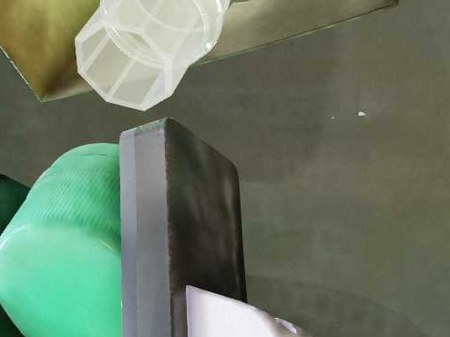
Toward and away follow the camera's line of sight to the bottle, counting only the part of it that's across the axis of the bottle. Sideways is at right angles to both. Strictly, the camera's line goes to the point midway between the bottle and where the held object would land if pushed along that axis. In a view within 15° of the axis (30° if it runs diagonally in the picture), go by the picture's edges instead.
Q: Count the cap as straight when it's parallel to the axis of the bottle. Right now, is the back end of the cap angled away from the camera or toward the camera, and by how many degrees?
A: Toward the camera, 12 degrees
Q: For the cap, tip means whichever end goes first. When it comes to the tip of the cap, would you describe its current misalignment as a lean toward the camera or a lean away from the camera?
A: Away
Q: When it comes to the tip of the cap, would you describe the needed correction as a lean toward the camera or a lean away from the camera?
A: Toward
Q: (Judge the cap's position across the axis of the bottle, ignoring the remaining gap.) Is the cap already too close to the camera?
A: Yes
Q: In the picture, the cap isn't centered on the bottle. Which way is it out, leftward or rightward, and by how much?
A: Rightward, 12.5 mm
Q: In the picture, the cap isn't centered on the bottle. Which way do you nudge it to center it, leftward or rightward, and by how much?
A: Leftward, 12.5 mm
